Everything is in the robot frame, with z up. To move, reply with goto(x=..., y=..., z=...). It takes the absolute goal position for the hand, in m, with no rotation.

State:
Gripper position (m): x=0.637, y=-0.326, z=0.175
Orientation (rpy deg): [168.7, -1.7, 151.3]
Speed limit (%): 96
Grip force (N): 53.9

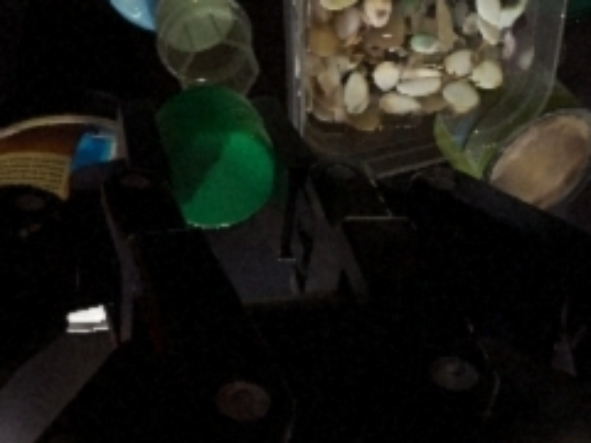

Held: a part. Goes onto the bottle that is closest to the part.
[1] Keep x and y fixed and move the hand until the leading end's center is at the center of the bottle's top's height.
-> goto(x=0.637, y=-0.326, z=0.154)
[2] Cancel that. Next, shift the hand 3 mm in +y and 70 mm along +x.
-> goto(x=0.707, y=-0.323, z=0.175)
